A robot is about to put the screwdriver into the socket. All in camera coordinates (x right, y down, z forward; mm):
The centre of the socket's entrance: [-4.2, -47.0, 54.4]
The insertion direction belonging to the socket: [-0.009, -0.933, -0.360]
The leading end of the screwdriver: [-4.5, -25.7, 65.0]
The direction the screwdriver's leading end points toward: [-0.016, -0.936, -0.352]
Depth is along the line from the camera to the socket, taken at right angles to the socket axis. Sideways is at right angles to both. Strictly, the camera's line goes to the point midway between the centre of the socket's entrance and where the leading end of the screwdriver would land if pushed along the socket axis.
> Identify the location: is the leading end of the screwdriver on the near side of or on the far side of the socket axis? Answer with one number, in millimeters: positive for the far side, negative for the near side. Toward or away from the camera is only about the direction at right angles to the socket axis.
+2.2

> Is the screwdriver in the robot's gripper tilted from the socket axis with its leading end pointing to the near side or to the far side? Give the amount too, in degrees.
Far side, 0.6°

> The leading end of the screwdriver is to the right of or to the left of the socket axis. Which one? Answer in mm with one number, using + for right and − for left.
-0.4
